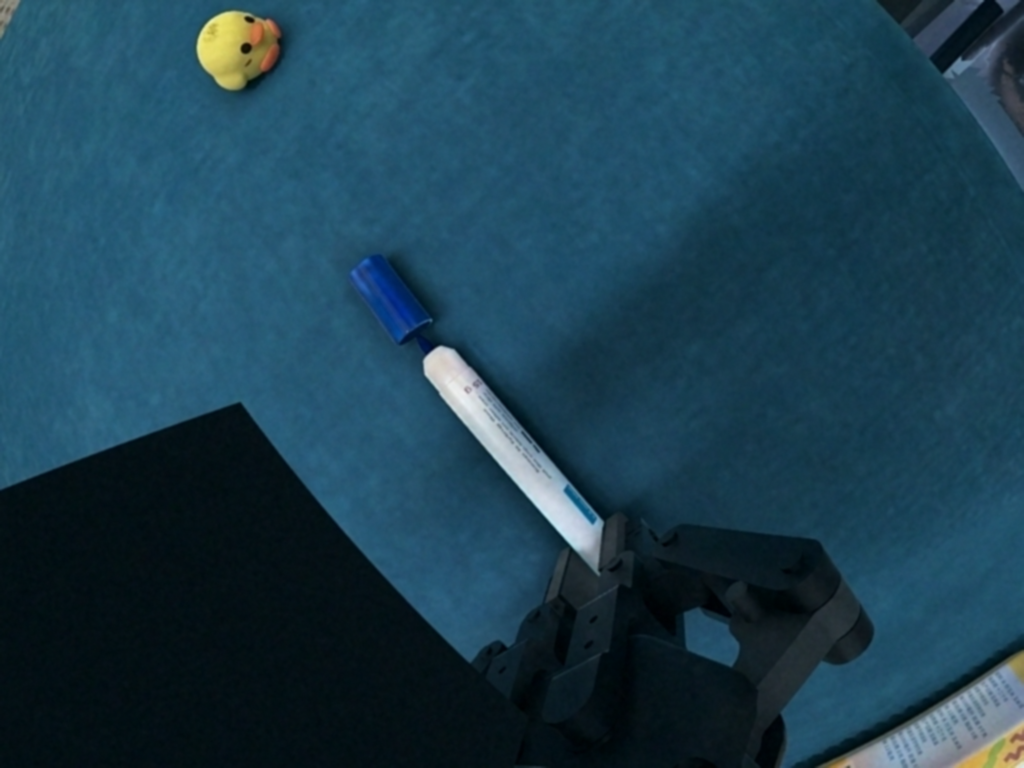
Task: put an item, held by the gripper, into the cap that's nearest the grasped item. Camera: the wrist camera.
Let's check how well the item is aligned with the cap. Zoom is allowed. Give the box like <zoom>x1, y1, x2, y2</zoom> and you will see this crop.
<zoom>390, 290, 500, 400</zoom>
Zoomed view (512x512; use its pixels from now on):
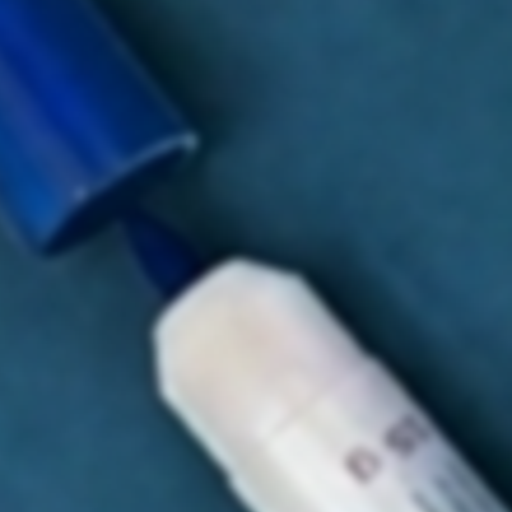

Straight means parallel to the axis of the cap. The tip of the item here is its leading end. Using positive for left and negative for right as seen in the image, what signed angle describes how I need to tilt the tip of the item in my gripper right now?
-3°

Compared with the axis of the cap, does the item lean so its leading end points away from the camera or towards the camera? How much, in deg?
Away, 1 degree

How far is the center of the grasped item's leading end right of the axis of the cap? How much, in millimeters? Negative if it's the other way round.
0.2

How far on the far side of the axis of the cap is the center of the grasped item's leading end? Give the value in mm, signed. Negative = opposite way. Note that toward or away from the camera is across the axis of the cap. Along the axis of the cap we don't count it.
1.9
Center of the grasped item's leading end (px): (129, 214)
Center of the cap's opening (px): (115, 200)
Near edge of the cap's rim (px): (104, 186)
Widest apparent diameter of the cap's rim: 186 px
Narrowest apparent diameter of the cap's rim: 35 px
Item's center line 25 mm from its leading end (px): (344, 470)
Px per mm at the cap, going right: 13.6
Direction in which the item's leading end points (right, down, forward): [-0.65, -0.76, 0.02]
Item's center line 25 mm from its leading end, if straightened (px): (331, 481)
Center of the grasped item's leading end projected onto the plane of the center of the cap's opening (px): (120, 202)
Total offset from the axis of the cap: 2.0 mm
